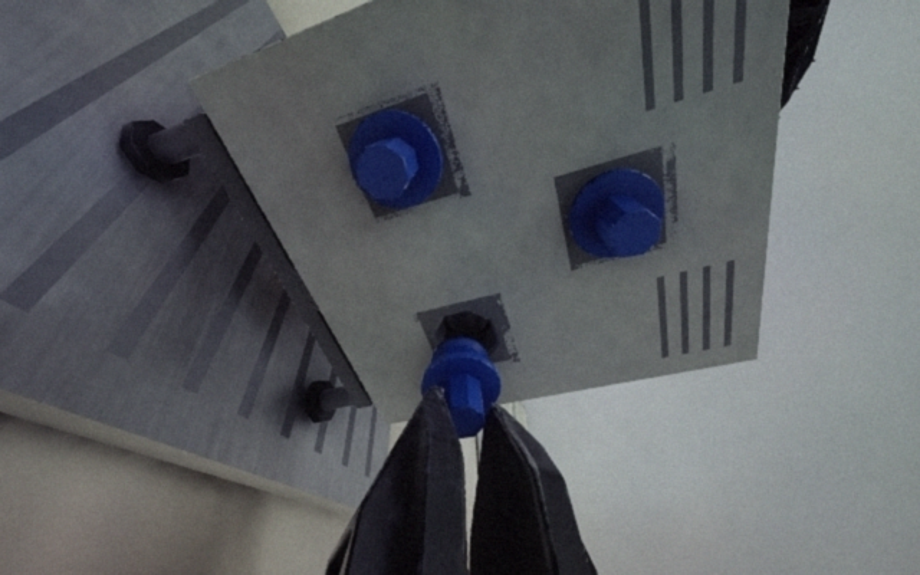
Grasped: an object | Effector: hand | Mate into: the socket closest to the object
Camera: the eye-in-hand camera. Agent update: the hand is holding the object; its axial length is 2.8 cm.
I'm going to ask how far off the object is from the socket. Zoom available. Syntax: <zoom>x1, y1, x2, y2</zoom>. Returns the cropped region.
<zoom>400, 280, 570, 450</zoom>
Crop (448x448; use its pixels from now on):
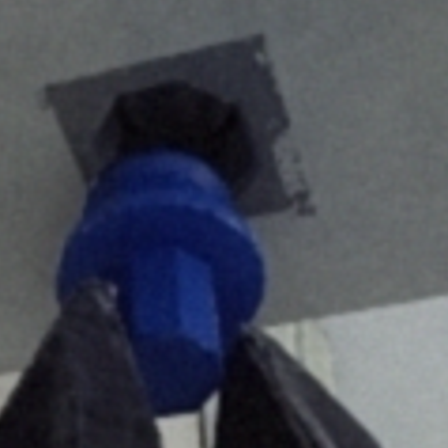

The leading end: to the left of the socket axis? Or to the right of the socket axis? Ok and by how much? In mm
left, 1.3 mm

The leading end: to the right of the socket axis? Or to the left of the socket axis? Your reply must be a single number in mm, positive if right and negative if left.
-1.3

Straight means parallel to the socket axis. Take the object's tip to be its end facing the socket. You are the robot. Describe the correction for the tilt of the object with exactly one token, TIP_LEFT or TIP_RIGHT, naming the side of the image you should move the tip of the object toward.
TIP_RIGHT

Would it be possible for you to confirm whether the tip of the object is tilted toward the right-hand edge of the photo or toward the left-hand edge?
It is tilted toward the left-hand edge.

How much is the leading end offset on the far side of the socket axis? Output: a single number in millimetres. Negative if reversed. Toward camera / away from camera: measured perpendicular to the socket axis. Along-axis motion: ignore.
5.7

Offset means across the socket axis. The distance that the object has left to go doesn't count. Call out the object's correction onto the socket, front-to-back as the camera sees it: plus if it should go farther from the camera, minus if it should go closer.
-5.7 mm

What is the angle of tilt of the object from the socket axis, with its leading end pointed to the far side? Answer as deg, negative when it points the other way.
4
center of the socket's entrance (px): (171, 153)
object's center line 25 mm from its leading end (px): (164, 354)
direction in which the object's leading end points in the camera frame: [-0.04, -0.43, 0.90]
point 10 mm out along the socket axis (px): (167, 206)
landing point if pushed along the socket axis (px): (157, 189)
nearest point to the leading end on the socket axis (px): (170, 165)
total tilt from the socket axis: 6°
